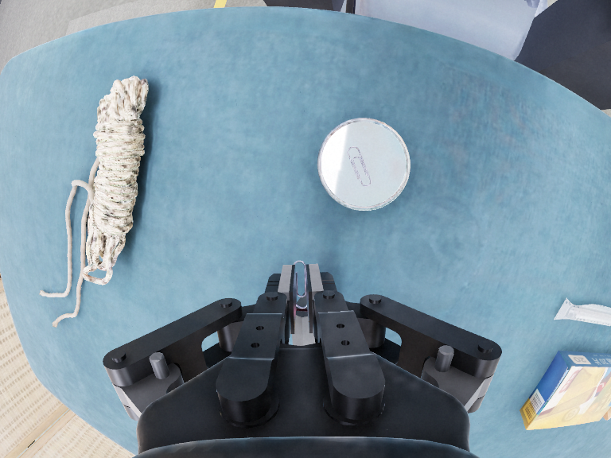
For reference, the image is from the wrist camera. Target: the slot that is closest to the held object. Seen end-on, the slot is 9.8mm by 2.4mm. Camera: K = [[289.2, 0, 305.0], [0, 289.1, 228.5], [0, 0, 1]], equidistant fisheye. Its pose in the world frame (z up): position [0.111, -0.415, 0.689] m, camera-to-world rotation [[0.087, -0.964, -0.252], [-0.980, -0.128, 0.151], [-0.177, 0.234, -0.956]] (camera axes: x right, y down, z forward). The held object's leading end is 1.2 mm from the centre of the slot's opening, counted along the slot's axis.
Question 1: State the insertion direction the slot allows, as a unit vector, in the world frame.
[-0.99, -0.13, 0.00]

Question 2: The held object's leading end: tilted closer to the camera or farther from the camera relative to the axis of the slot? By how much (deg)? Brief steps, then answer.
Leading end at [301, 308]
20 mm back along its center line: [300, 275]
If it were straight, that would be at [300, 277]
The difference has a component of 1.9 px farther from the camera
At about 0.69 px/mm, that's 1.9 / 0.69 = 2.8 mm
Its back end leans asin(2.8 / 20) = 8° that way, so its leading end points closer to the camera
=> closer, 8 deg

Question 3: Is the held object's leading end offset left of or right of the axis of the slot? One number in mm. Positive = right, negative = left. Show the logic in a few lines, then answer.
Leading end at [301, 308], slot at [304, 310]
Gap along the axis ≈ 1.2 mm
Pushed straight in, it lands at [301, 310]
Its miss has a component of 2.9 px left
Scale that way ≈ 1.73 px/mm
Offset = 2.9 / 1.73 = 1.7 mm
=> -1.7

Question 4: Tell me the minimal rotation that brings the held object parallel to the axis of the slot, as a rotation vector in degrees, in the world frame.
[1, -8, -1]

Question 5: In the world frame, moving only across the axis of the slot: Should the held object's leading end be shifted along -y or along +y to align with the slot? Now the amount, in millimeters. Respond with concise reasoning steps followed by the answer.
Move right ≈ 1.7 mm, along [0.12, -0.97, -0.21]
Move farther from the camera ≈ 0.3 mm, along [-0.03, 0.20, -0.98]
y: 1.7 × -0.97 + 0.3 × 0.2 = -1.6 mm
=> -y, 1.6 mm
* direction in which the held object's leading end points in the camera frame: [0.03, 1.00, 0.09]
